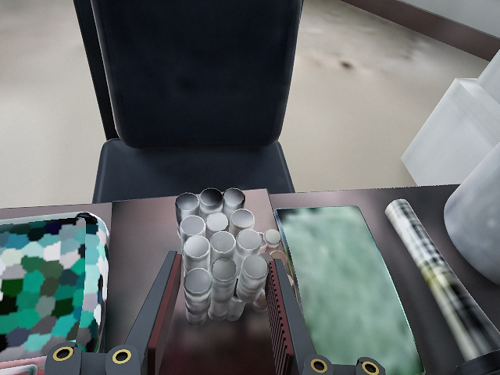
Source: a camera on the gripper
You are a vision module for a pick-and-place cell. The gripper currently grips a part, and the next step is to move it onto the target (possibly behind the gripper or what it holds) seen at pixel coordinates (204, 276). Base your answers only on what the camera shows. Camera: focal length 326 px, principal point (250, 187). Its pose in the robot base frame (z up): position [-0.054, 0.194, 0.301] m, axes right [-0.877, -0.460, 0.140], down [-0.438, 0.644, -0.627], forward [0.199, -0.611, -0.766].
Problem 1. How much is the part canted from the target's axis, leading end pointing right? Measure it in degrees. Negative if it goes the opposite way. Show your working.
Leading end at (217, 261)
30 mm back along its center line: (219, 240)
If it were straight, that would be at (220, 240)
The difference has a component of 0.9 px left
At about 1.55 px/mm, that's 0.9 / 1.55 = 0.6 mm
Its back end leans asin(0.6 / 30) = 1° that way, so its leading end points right
So: 1
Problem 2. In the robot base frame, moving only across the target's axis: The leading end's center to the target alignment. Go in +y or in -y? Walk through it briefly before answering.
Move right ≈ -8.5 mm, along [-0.90, -0.44, 0.00]
Move away from the camera ≈ 9.6 mm, along [0.44, -0.90, 0.00]
y: -8.5 × -0.44 + 9.6 × -0.9 = -4.9 mm
So: -y
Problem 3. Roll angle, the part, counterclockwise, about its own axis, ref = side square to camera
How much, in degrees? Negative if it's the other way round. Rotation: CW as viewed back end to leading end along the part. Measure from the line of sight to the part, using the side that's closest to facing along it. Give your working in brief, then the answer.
Across its leading end, its midline runs from (181, 267) to (251, 256)
Square to the camera, that would run from (181, 258) to (252, 264)
So it's rolled about 14° counterclockwise
So: 14
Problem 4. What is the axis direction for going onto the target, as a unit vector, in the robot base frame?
[0.00, 0.00, -1.00]
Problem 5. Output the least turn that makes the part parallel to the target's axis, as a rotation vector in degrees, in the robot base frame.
[1, -1, 0]
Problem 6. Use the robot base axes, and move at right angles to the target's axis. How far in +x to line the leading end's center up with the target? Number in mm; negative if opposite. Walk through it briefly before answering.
Move right ≈ -8.5 mm, along [-0.90, -0.44, 0.00]
Move away from the camera ≈ 9.6 mm, along [0.44, -0.90, 0.00]
x: -8.5 × -0.9 + 9.6 × 0.44 = 11.9 mm
So: 11.9
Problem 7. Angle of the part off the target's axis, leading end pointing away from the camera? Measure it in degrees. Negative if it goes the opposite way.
1
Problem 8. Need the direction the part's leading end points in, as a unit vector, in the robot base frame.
[-0.01, -0.02, -1.00]
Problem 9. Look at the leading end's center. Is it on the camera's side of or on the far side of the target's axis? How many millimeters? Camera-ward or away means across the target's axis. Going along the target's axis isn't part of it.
Camera's side, 9.6 mm
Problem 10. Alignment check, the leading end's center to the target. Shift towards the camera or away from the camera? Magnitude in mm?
Away, 9.6 mm
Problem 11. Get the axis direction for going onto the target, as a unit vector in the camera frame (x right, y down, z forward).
[-0.14, 0.63, 0.77]
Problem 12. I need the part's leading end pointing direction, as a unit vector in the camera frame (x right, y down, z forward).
[-0.12, 0.62, 0.77]
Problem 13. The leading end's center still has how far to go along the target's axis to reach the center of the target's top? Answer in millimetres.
48.2 mm
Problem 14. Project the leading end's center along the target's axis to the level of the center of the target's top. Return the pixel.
(213, 287)
